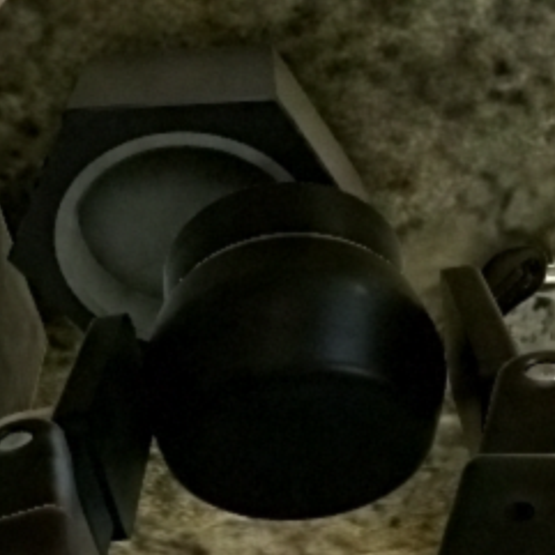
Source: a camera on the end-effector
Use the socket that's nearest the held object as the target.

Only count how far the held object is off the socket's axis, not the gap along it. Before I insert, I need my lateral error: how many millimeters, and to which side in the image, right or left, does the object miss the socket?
19.8 mm, right
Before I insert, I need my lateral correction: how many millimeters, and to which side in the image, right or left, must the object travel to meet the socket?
19.8 mm, left
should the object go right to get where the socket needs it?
no
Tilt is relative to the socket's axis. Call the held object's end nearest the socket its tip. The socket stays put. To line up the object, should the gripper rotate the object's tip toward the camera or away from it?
Rotate the tip 4° away from the camera.
